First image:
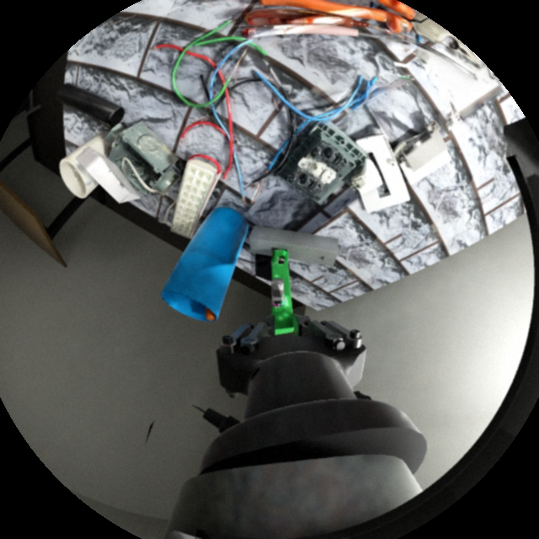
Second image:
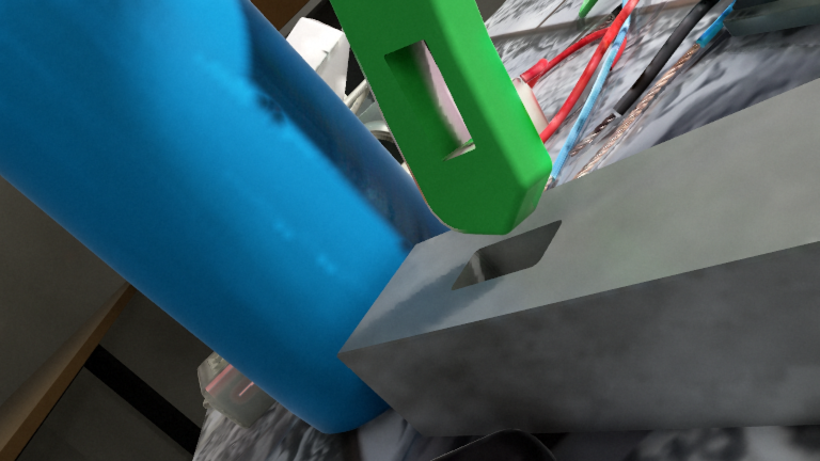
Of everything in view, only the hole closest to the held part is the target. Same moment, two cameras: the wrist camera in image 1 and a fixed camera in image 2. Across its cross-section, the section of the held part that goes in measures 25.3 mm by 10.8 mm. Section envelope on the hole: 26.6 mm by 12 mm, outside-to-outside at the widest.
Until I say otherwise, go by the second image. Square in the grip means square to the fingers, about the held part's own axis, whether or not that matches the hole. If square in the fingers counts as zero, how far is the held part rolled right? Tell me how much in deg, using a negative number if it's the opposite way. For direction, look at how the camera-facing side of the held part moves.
-1
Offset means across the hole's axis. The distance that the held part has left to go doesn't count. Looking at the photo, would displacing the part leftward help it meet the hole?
Yes
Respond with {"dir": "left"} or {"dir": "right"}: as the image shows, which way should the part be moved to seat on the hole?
{"dir": "left"}
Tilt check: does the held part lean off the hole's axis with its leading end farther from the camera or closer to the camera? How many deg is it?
Closer, 1 deg
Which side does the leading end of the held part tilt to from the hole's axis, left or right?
Left
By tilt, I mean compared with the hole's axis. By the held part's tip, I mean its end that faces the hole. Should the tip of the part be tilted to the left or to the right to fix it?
The tip should be tilted to the right.
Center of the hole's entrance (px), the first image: (279, 250)
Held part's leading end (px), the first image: (280, 251)
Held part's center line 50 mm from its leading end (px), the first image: (280, 272)
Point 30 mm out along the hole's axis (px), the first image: (275, 265)
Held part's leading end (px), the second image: (503, 226)
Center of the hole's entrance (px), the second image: (503, 256)
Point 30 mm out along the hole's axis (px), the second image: (394, 143)
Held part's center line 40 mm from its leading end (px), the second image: (413, 26)
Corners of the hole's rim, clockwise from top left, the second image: (475, 249), (564, 217), (537, 265), (448, 291)
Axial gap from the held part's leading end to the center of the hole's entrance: 4.5 mm
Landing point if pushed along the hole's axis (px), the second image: (519, 242)
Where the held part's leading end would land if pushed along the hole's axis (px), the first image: (280, 249)
